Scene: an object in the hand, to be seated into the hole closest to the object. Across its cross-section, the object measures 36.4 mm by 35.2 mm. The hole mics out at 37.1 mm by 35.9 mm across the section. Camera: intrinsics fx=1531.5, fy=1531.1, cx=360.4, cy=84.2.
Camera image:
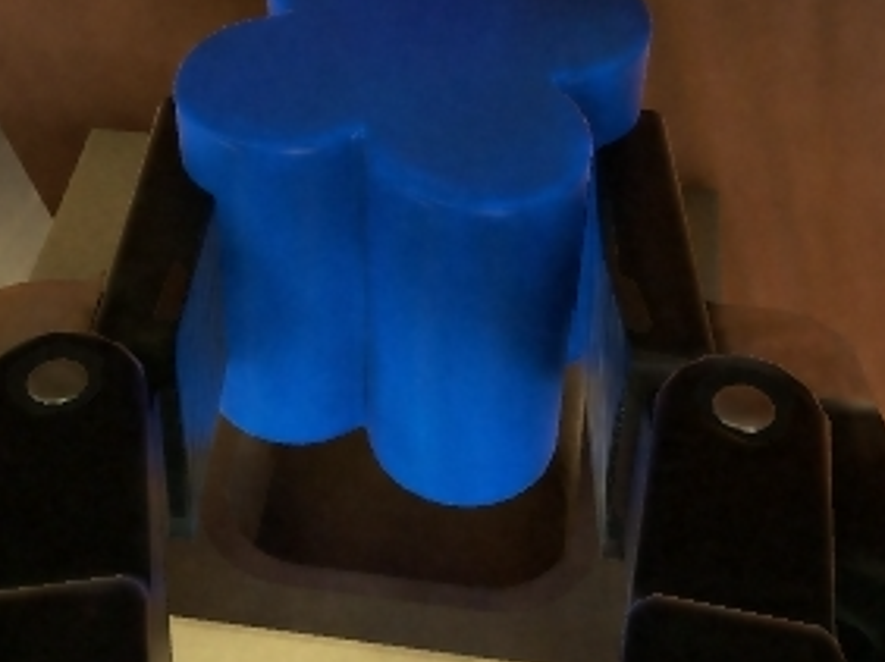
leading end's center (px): [412, 341]
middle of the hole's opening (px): [411, 431]
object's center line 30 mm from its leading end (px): [416, 127]
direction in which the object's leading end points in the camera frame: [0.01, 0.76, 0.65]
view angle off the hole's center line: 37°
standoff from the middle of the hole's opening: 15 mm
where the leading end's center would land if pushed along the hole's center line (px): [410, 428]
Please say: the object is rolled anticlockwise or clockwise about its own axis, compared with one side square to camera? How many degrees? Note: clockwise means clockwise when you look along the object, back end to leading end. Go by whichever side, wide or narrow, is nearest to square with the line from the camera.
clockwise, 21°
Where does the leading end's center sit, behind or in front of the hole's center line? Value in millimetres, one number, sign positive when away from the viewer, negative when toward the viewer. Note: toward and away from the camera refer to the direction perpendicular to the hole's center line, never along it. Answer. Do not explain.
0
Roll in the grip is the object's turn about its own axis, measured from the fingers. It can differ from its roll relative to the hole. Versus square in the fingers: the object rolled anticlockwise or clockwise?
clockwise
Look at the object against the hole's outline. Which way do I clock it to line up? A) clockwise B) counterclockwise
B
